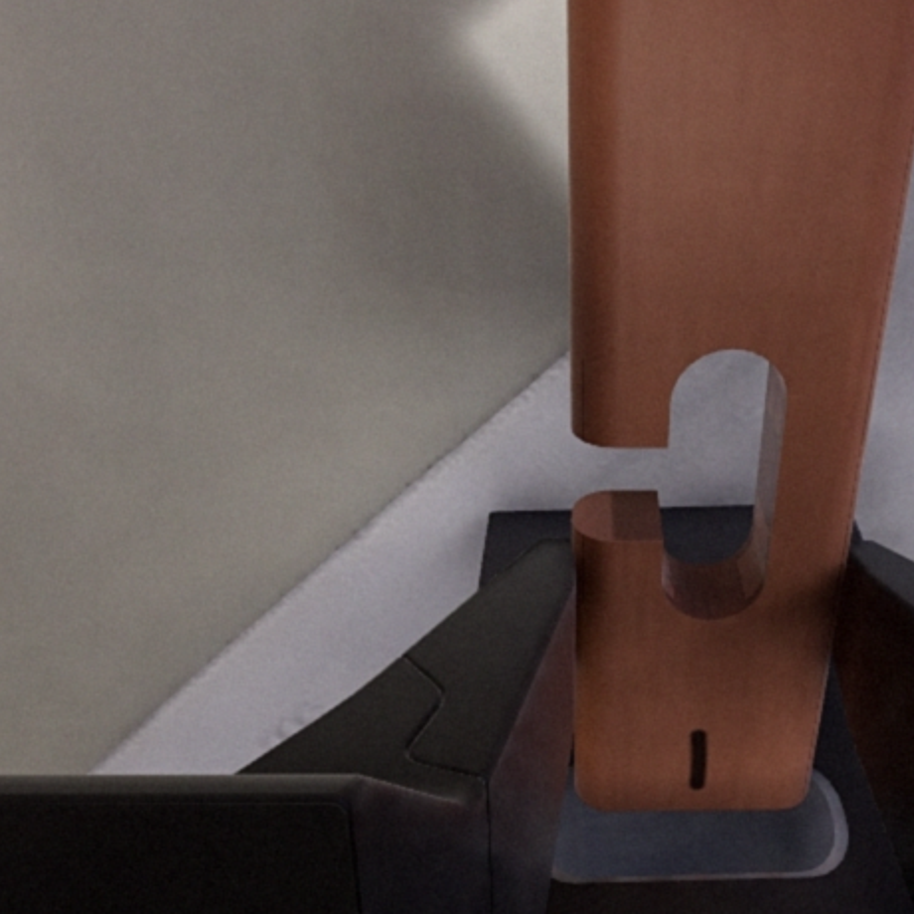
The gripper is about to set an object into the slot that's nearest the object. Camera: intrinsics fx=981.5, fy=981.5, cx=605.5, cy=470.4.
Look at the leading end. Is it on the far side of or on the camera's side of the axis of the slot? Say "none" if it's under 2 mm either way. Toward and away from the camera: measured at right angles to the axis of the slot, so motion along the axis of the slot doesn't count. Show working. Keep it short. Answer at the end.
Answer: Leading end at (690, 779), slot at (686, 818)
Gap along the axis ≈ 1.0 mm
Pushed straight in, it lands at (690, 784)
Its miss has a component of 33.7 px away from the camera
Scale that way ≈ 6.61 px/mm
Offset = 33.7 / 6.61 = 5.1 mm
=> far side

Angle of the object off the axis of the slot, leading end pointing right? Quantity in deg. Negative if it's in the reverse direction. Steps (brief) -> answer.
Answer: Leading end at (690, 779)
50 mm back along its center line: (718, 421)
If it were straight, that would be at (704, 423)
The difference has a component of 14.4 px right
At about 10.35 px/mm, that's 14.4 / 10.35 = 1.4 mm
Its rear end leans asin(1.4 / 50) = 2° that way, so its leading end points left
=> -2

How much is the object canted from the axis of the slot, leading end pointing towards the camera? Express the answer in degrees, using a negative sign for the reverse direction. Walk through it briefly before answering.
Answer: Leading end at (690, 779)
50 mm back along its center line: (718, 421)
If it were straight, that would be at (704, 423)
The difference has a component of 2.6 px away from the camera
At about 4.93 px/mm, that's 2.6 / 4.93 = 0.5 mm
Its rear end leans asin(0.5 / 50) = 1° that way, so its leading end points towards the camera
=> 1

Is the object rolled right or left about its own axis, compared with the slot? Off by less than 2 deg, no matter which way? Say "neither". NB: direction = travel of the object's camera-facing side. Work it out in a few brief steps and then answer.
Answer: Across its leading end, its midline runs from (575, 780) to (806, 777)
Matched to the slot, that would run from (575, 779) to (806, 778)
So it's rolled about 0°
=> neither

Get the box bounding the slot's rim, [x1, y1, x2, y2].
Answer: [540, 765, 835, 877]

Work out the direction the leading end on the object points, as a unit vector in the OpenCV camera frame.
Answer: [-0.01, 0.86, 0.51]

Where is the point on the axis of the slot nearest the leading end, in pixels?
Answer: (686, 812)

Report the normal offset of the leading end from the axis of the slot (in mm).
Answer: 5.1 mm
